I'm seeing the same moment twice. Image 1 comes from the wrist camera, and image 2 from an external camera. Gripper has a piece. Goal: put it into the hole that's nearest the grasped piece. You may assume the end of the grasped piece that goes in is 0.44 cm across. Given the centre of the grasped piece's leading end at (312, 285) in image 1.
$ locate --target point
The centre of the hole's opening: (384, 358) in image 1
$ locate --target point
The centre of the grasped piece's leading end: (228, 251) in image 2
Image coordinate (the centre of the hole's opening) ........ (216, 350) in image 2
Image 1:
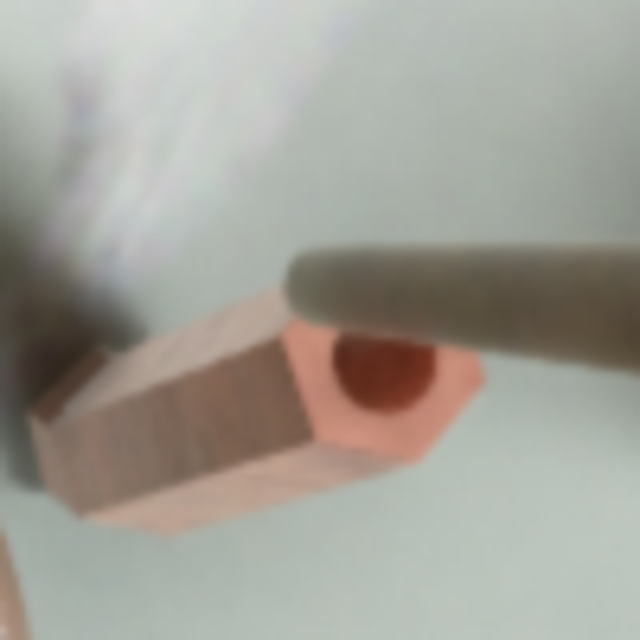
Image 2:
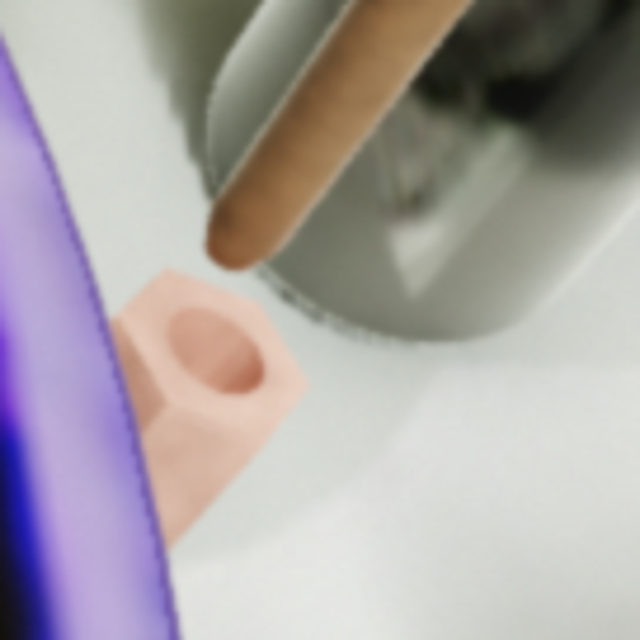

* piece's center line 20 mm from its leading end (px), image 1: (454, 294)
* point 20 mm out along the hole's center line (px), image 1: (537, 304)
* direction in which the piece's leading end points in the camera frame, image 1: [-0.49, 0.02, 0.87]
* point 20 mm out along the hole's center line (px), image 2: (475, 56)
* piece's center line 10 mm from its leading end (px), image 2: (327, 114)
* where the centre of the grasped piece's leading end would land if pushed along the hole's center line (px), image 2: (209, 273)
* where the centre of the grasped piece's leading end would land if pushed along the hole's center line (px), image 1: (301, 289)
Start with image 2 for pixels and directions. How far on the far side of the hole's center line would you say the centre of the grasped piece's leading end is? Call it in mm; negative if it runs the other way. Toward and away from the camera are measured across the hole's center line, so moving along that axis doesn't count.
4.4
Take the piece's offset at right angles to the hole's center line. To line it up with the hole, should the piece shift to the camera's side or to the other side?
the camera's side
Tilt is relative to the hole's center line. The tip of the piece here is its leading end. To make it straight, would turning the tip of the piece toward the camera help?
Yes
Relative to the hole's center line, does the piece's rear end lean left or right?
left
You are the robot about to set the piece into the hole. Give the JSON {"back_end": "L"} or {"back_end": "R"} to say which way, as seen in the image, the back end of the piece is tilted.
{"back_end": "L"}
